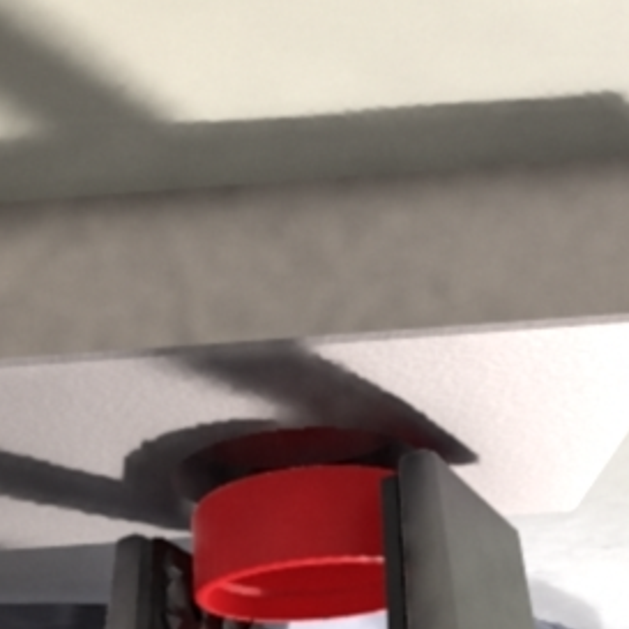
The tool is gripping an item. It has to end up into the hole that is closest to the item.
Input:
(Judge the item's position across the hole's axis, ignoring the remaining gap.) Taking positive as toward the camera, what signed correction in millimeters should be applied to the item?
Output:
+3 mm

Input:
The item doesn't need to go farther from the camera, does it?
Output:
No, it doesn't.

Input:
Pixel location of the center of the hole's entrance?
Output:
[296, 475]

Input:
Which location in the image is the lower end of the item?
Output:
[311, 505]

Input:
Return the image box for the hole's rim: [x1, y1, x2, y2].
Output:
[171, 427, 422, 515]

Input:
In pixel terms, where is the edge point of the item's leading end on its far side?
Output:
[314, 539]

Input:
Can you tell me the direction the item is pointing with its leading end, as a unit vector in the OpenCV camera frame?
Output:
[-0.06, -0.93, 0.36]

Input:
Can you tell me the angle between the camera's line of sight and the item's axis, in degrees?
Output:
71

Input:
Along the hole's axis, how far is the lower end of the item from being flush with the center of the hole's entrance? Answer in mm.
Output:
3 mm

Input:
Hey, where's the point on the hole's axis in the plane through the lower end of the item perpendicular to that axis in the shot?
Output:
[298, 497]

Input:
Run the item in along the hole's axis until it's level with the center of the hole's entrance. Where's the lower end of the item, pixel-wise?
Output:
[310, 483]
